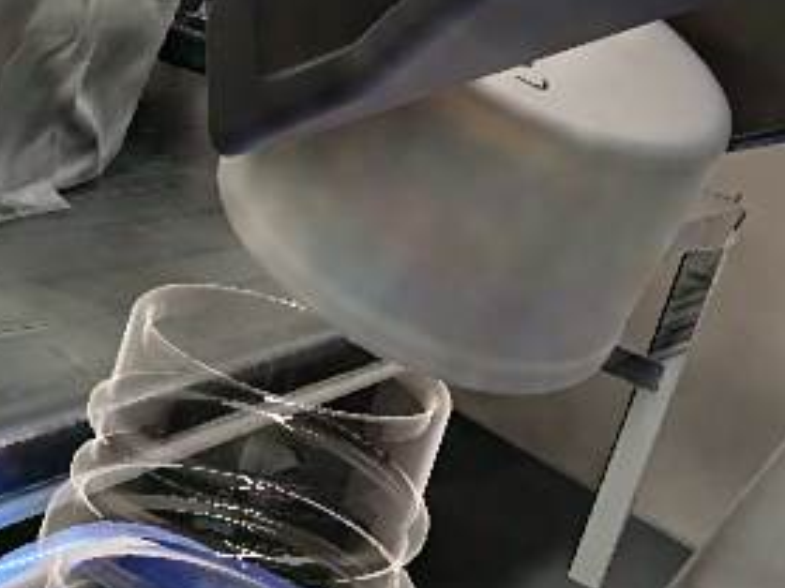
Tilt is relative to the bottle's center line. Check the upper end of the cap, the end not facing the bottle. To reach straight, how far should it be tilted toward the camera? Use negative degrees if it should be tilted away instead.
-18°

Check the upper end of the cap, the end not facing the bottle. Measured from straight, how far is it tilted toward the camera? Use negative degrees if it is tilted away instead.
18°

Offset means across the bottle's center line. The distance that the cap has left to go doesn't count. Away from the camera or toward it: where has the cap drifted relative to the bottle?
Toward it

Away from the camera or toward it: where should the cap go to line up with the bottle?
Away from it

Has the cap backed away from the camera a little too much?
No

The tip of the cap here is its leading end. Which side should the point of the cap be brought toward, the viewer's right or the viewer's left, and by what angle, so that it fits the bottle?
The viewer's right, 8°

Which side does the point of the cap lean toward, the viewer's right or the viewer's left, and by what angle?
The viewer's left, 8°

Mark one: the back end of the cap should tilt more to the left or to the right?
left

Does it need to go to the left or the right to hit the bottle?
left
